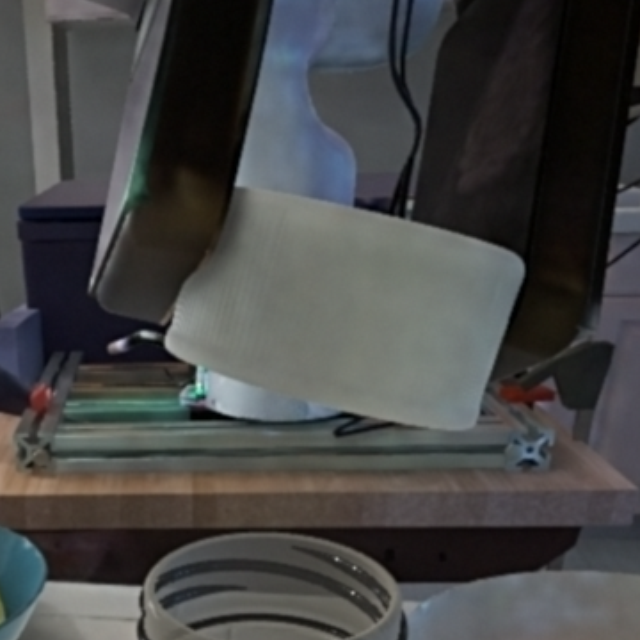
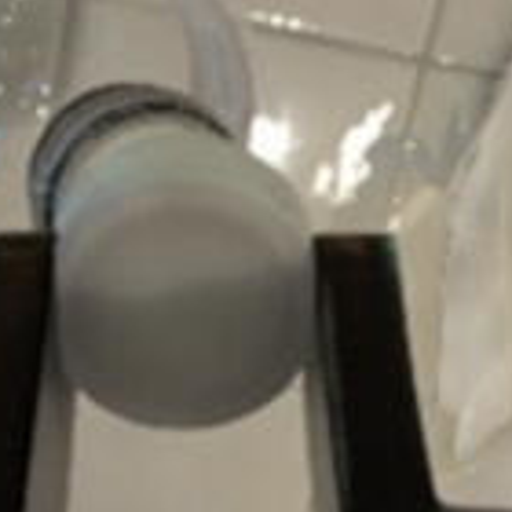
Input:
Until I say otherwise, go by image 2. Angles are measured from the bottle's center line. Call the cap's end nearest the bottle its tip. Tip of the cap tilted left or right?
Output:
Right
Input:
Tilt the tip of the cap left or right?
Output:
Left
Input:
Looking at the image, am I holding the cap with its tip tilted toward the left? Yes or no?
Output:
No
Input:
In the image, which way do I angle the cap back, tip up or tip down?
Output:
Tip down
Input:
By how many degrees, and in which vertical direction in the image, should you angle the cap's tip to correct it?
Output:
5° down
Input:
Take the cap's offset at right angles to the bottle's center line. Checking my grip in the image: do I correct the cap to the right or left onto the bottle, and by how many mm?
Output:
Right, 3 mm
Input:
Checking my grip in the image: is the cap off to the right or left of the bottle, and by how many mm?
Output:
Left, 3 mm
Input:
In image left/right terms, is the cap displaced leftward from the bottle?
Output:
Yes
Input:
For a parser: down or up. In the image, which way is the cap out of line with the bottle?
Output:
up
